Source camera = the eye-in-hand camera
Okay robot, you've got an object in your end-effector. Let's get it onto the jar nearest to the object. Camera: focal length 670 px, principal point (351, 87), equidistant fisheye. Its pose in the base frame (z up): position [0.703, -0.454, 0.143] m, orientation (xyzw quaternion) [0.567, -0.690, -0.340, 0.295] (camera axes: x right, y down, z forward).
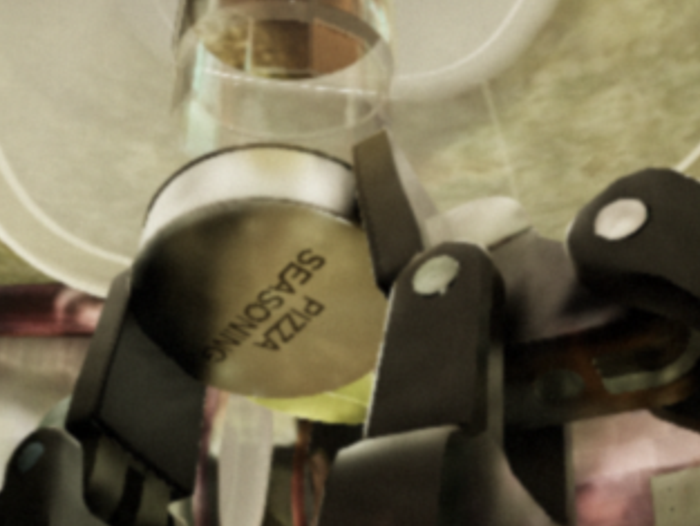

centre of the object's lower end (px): (273, 254)
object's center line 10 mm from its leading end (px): (270, 294)
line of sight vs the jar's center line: 58°
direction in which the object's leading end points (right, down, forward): [-0.06, -0.43, 0.90]
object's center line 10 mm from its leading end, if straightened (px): (271, 310)
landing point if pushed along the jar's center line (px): (276, 166)
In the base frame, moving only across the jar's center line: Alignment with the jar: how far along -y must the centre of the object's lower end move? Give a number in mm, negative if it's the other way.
+3.4
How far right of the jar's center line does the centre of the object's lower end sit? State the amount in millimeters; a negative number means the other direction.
-0.5
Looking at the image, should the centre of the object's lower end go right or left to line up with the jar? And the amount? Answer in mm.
0.5 mm right
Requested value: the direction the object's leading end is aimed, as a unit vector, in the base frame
[-0.46, 0.12, -0.88]
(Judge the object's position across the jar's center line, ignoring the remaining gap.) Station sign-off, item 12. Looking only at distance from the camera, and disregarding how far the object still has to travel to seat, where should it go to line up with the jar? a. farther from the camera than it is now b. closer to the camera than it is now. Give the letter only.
b
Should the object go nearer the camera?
Yes
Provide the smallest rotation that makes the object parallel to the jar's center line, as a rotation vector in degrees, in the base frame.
[-7, -27, 0]
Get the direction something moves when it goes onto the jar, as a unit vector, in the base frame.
[0.00, 0.00, -1.00]
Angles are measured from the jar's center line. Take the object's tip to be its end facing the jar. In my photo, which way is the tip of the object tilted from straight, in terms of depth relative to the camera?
Away from the camera
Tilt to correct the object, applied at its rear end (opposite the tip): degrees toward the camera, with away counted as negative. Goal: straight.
-28°
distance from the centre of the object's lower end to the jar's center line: 9.9 mm
